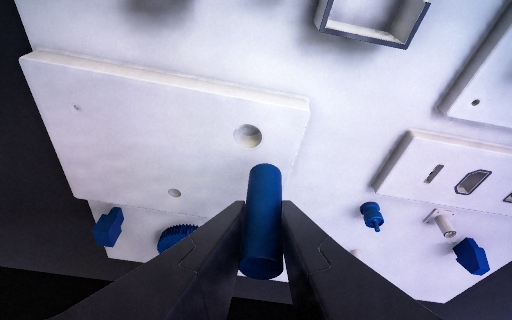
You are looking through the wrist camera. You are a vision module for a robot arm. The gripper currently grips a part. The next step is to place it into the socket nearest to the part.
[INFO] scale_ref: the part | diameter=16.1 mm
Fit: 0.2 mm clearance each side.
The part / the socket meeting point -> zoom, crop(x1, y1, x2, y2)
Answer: crop(160, 80, 400, 320)
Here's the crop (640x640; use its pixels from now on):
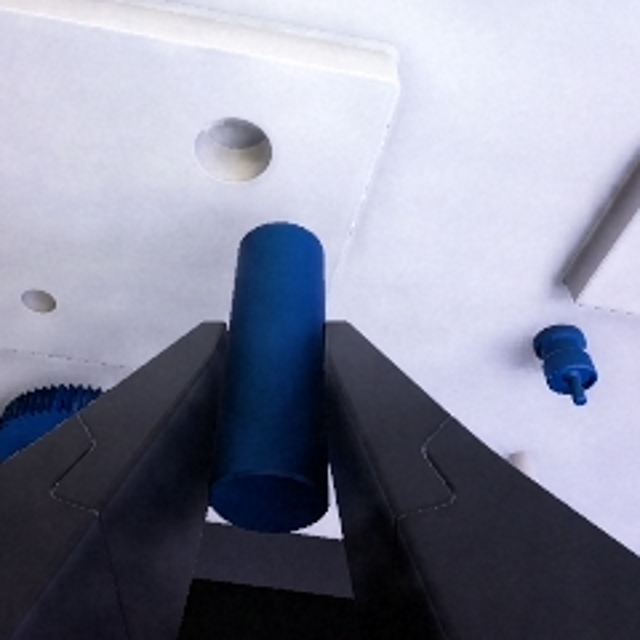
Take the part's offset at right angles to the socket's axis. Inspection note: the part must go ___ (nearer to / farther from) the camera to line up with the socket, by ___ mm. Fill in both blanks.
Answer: Nearer to, 2 mm
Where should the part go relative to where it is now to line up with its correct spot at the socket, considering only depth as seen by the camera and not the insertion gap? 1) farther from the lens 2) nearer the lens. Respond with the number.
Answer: 2
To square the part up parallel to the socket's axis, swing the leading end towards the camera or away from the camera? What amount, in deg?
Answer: 0 degrees
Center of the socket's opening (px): [233, 152]
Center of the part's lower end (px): [281, 253]
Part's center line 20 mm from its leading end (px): [277, 335]
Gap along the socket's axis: 29 mm
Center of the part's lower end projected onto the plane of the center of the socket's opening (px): [284, 164]
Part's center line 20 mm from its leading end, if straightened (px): [278, 335]
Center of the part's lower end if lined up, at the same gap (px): [221, 239]
